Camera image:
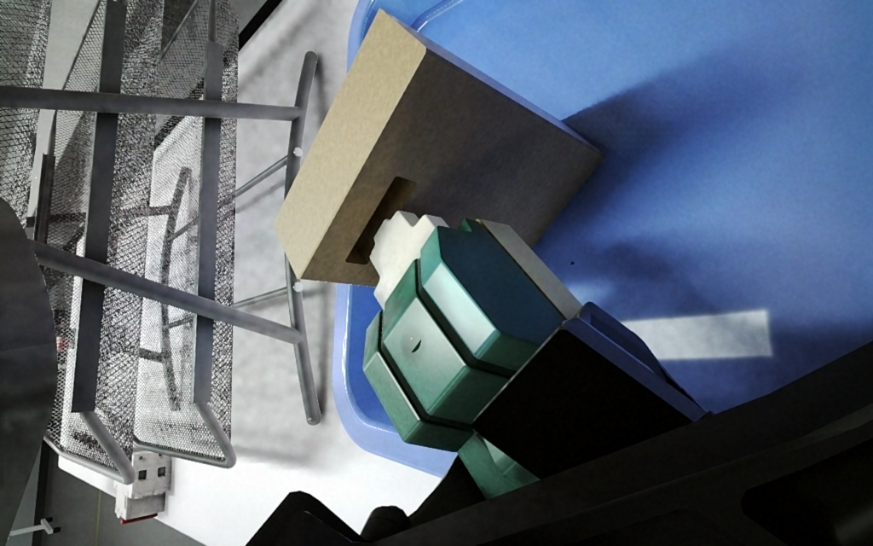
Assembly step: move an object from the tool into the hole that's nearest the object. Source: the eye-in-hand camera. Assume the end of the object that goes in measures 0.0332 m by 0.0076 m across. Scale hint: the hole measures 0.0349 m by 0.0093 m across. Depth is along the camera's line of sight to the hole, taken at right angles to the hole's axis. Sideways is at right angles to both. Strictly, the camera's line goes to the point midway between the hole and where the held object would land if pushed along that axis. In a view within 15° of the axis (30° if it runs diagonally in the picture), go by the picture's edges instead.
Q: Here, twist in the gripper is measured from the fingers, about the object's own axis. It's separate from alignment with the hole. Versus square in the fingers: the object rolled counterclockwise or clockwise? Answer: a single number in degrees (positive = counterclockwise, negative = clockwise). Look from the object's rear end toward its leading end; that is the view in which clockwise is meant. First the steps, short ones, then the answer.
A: Across its leading end, its midline runs from (380, 240) to (393, 218)
Square in the fingers, that would run from (380, 240) to (394, 218)
So it's rolled about 0°
=> 0
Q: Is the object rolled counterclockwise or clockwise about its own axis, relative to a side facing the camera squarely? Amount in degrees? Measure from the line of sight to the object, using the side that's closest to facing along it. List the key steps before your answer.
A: Across its leading end, its midline runs from (380, 240) to (393, 218)
Square to the camera, that would run from (375, 237) to (398, 221)
So it's rolled about 34° counterclockwise
=> 34° counterclockwise
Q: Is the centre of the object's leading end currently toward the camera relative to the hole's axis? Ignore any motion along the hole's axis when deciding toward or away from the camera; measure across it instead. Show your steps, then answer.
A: Leading end at (387, 229), hole at (380, 223)
Gap along the axis ≈ 1.3 mm
Pushed straight in, it lands at (385, 227)
Its miss has a component of 6.1 px away from the camera
Scale that way ≈ 2.11 px/mm
Offset = 6.1 / 2.11 = 2.9 mm
=> No
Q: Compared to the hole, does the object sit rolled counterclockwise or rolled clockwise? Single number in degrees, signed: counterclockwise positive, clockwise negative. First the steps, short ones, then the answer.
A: Across its leading end, its midline runs from (380, 240) to (393, 218)
Matched to the hole, that would run from (380, 240) to (394, 218)
So it's rolled about 1° counterclockwise
=> 1
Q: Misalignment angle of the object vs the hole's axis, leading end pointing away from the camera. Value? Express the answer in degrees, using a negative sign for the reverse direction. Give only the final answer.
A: -2
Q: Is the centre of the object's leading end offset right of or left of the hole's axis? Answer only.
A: Right
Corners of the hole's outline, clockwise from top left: (395, 175), (418, 182), (366, 265), (344, 262)
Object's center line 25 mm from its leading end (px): (423, 281)
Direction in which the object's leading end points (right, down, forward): [-0.50, -0.68, 0.54]
